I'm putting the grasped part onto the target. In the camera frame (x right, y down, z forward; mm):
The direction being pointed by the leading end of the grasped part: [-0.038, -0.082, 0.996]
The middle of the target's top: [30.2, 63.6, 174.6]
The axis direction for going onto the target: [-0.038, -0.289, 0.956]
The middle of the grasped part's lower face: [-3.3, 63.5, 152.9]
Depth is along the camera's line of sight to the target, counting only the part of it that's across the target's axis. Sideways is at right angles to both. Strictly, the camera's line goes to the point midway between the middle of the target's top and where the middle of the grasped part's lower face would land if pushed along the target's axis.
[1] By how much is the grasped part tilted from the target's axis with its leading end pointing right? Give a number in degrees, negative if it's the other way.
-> -2.1

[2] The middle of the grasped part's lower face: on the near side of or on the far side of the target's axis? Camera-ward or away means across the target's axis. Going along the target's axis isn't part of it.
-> Near side

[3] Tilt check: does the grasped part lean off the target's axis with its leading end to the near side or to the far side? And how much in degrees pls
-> 11.9 degrees to the far side

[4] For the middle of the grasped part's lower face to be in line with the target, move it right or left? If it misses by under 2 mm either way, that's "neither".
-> Right
